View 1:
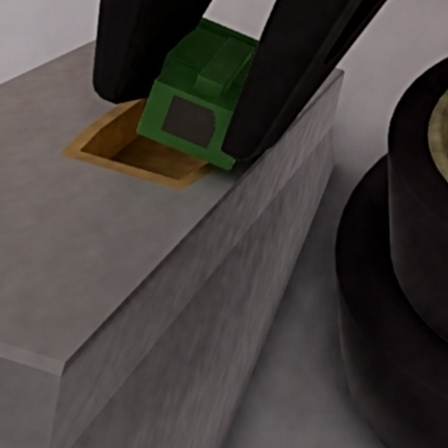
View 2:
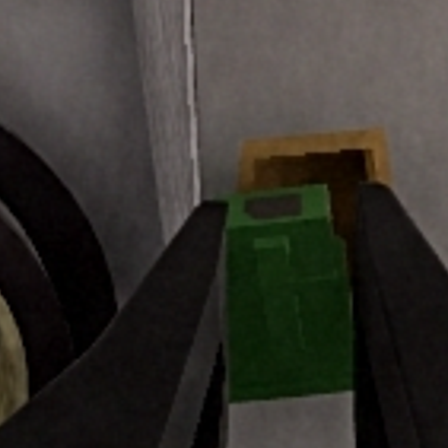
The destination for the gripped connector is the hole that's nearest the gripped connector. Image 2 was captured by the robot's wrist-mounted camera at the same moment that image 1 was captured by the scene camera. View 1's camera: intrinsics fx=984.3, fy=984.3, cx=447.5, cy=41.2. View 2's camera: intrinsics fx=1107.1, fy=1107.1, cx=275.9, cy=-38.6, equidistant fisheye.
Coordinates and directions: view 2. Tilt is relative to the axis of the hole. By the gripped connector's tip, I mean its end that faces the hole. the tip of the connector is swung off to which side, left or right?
right

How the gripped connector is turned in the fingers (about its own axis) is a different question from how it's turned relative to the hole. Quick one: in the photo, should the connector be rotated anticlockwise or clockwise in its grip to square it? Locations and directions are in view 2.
It should be rotated clockwise in its grip.

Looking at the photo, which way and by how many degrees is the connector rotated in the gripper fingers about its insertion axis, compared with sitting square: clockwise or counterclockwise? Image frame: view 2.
counterclockwise, 8°

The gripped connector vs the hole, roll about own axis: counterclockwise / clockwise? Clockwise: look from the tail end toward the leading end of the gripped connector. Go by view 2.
counterclockwise

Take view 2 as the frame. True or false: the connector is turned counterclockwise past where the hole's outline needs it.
True

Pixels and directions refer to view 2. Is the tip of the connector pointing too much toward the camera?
No

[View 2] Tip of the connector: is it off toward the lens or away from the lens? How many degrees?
Away from the lens, 4°

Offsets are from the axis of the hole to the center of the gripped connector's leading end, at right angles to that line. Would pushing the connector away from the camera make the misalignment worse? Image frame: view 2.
Yes

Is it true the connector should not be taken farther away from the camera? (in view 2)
Yes
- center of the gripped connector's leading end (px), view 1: x=205, y=122
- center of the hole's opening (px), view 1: x=167, y=135
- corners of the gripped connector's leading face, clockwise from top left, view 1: x=179, y=74, x=272, y=113, x=235, y=178, x=125, y=133
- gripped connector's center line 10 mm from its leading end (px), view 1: x=230, y=56
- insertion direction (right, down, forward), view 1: [-0.24, 0.94, 0.26]
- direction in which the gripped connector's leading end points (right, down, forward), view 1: [-0.40, 0.87, 0.30]
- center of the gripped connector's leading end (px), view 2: x=283, y=271
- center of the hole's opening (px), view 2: x=315, y=240
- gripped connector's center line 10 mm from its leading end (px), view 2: x=281, y=321
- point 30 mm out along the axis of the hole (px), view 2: x=378, y=411
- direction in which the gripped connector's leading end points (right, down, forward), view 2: [0.02, -0.26, 0.96]
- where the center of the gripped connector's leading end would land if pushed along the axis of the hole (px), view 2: x=279, y=260
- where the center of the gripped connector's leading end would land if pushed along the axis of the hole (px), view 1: x=202, y=139

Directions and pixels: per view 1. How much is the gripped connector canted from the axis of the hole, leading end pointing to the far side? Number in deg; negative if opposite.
5

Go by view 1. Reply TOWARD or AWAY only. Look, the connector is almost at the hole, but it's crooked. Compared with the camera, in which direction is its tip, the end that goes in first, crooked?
AWAY

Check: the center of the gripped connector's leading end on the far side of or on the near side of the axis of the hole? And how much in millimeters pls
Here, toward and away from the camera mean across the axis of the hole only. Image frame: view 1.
far side, 0.7 mm

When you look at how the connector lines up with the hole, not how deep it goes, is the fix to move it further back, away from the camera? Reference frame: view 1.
No

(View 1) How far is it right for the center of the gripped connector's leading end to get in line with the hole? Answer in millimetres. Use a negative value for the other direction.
-4.4

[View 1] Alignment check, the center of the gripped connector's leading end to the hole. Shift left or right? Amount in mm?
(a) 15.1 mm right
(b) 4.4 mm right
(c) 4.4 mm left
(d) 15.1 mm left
c
